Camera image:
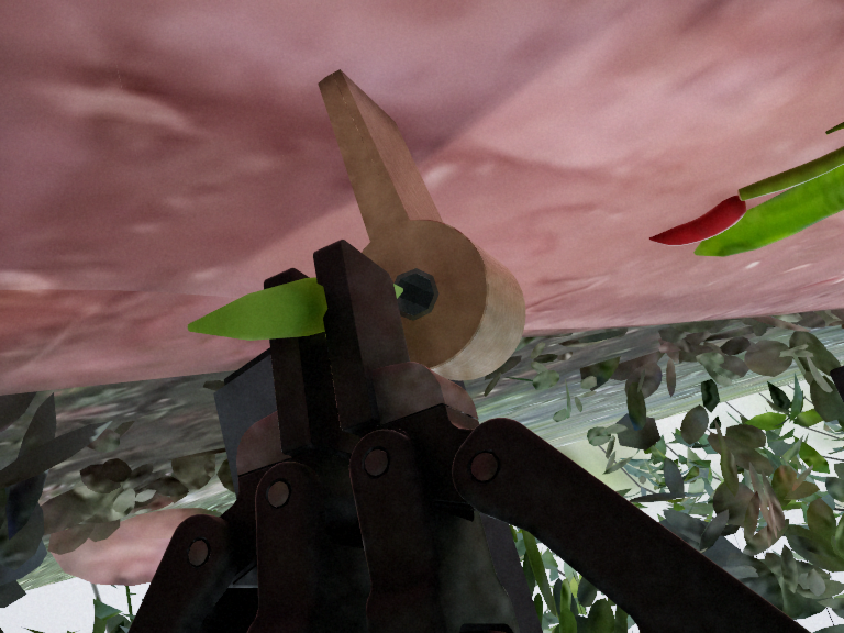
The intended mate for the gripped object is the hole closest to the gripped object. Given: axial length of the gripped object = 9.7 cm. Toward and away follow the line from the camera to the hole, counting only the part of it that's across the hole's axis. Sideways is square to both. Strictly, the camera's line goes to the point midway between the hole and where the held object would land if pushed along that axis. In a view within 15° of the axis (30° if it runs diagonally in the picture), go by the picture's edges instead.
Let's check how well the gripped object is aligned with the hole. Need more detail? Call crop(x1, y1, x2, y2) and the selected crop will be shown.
crop(360, 250, 470, 360)
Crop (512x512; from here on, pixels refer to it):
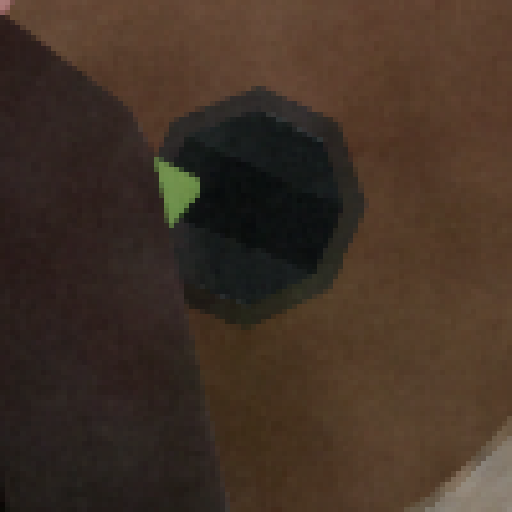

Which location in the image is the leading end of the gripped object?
(192, 186)

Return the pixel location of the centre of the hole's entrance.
(247, 207)

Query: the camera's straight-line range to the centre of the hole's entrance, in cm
19.6 cm

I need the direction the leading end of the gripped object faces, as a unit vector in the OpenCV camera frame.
[0.29, -0.10, 0.95]

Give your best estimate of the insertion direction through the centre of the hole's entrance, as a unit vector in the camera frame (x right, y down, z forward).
[0.38, 0.14, 0.92]

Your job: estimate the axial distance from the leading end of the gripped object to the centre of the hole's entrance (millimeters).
4.3 mm

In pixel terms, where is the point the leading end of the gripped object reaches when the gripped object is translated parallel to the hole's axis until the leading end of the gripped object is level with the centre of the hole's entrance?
(221, 198)

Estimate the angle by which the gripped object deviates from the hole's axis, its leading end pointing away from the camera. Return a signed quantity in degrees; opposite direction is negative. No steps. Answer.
10.5

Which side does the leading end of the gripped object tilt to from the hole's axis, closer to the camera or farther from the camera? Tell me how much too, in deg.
farther, 10.5°

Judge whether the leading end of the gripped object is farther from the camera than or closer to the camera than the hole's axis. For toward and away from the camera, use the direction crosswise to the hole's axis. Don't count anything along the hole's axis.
farther

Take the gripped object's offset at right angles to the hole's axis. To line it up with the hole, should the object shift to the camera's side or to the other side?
the camera's side

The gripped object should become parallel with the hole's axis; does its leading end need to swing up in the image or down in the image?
down

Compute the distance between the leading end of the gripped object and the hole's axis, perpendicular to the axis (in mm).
1.8 mm

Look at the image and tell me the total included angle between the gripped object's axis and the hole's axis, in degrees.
14.7°
